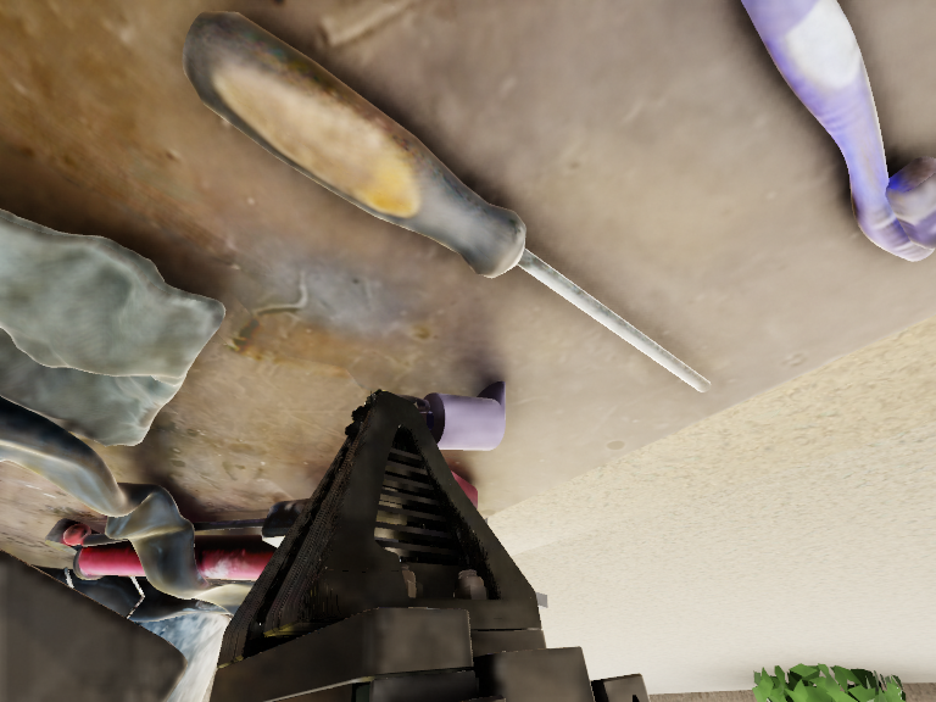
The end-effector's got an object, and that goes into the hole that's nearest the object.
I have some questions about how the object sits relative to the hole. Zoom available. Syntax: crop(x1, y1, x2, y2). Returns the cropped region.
crop(350, 350, 480, 480)
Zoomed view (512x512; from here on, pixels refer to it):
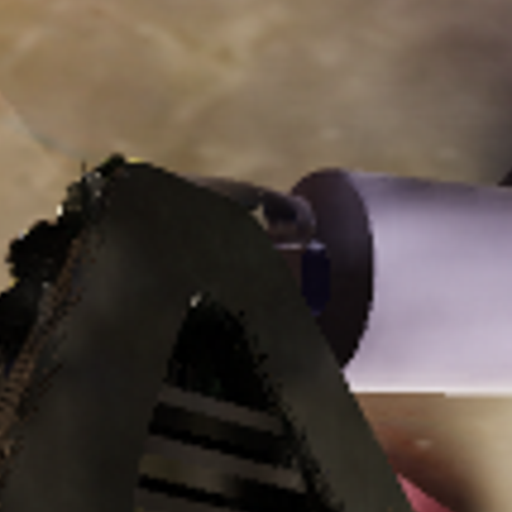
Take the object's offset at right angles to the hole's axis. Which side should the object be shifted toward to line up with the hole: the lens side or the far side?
the lens side
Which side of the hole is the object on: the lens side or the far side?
the far side
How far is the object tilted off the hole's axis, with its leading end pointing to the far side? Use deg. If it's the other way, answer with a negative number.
8
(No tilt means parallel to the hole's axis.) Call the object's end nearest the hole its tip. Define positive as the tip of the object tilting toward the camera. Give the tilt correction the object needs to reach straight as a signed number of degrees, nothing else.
8
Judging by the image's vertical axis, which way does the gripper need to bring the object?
Down
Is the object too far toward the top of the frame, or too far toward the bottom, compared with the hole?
Too far toward the top
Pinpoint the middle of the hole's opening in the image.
[315, 277]
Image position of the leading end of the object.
[307, 222]
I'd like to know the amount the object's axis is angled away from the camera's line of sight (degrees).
51
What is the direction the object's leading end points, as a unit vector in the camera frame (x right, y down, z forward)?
[0.71, 0.16, 0.69]
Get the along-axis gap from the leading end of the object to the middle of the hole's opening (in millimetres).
0.6
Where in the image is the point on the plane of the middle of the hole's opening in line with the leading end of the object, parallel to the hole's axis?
[312, 222]
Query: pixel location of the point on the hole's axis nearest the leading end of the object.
[310, 277]
